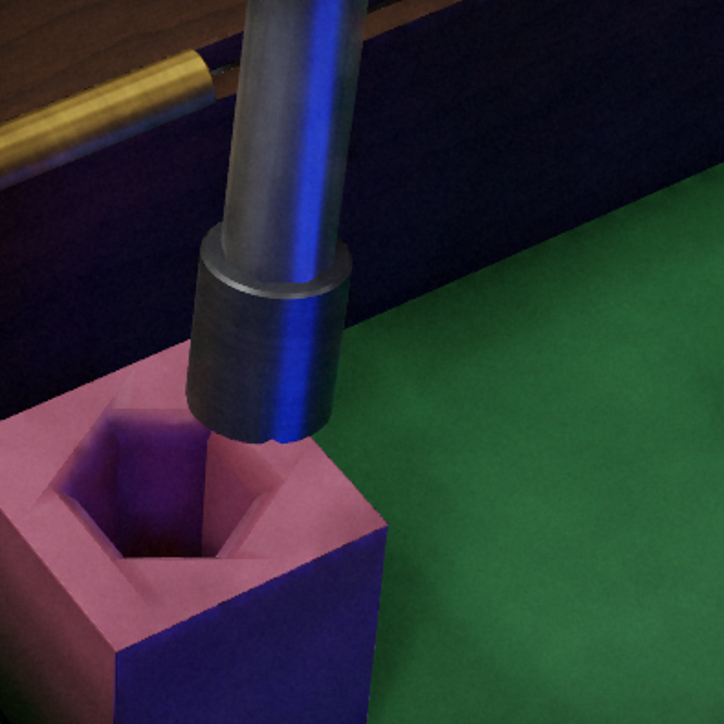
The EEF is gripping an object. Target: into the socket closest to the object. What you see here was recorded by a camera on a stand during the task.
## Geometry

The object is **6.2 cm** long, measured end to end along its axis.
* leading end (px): [258, 402]
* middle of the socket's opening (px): [167, 483]
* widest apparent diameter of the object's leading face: 149 px
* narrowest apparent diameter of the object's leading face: 87 px
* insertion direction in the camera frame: [-0.05, 0.68, 0.73]
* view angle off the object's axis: 54 deg
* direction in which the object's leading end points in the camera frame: [-0.10, 0.80, 0.60]
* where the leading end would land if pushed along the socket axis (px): [248, 545]
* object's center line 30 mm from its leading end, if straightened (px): [278, 111]
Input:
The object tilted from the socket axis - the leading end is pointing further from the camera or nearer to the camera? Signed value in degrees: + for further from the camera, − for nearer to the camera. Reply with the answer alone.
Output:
-10
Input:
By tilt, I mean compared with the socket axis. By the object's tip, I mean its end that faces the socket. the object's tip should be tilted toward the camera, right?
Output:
no
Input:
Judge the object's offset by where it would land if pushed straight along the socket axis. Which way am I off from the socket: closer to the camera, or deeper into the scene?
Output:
Closer to the camera.
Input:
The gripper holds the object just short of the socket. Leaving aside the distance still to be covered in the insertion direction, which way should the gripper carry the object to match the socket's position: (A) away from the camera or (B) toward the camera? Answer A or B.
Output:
A
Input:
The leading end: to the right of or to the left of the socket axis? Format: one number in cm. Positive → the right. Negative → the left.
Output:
+0.7
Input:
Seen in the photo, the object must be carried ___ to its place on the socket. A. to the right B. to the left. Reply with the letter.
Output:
B
